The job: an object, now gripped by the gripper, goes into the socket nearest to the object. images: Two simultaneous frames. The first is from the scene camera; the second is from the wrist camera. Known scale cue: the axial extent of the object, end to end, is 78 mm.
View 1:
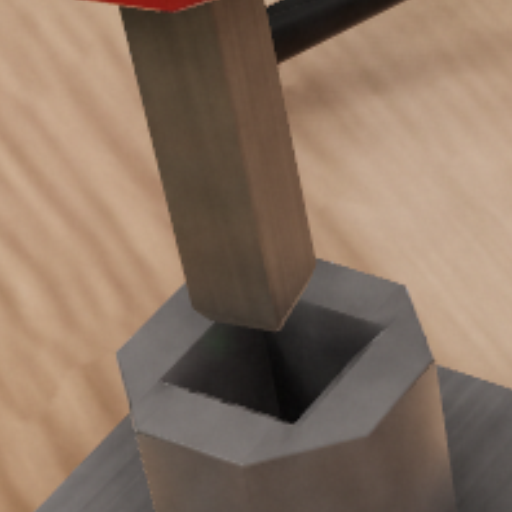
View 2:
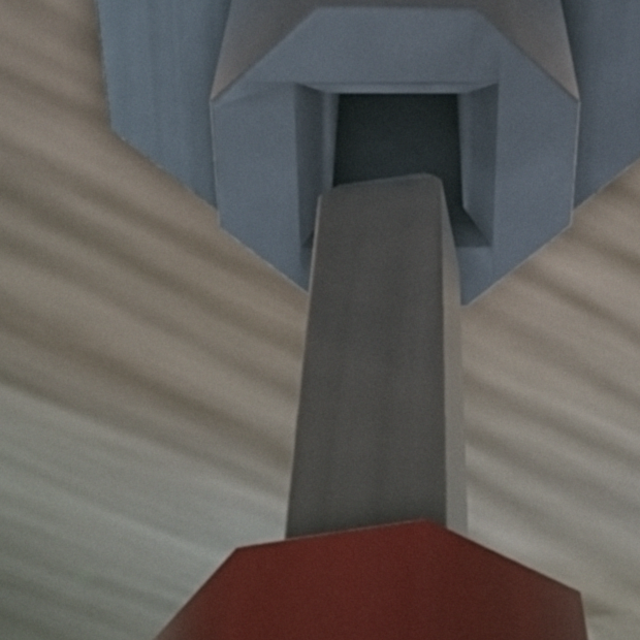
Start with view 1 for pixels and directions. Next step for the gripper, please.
Twist the object 10° clockwise, as seen from its tail end. Then slide it straight in.
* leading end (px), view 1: (259, 304)
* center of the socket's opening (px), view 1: (274, 354)
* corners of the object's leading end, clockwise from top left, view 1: (235, 269), (318, 282), (283, 340), (198, 326)
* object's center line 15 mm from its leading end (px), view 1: (225, 153)
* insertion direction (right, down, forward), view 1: [0.01, 0.73, 0.69]
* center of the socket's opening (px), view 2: (397, 167)
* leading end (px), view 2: (390, 215)
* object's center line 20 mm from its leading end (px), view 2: (383, 439)
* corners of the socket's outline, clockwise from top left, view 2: (302, 89), (489, 89), (484, 240), (308, 241)
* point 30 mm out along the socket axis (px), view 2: (393, 499)
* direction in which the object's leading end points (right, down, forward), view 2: [-0.07, -0.52, 0.85]
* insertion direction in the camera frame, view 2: [-0.08, -0.51, 0.86]
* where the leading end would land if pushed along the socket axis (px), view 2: (391, 169)
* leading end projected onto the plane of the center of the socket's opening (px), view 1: (269, 354)
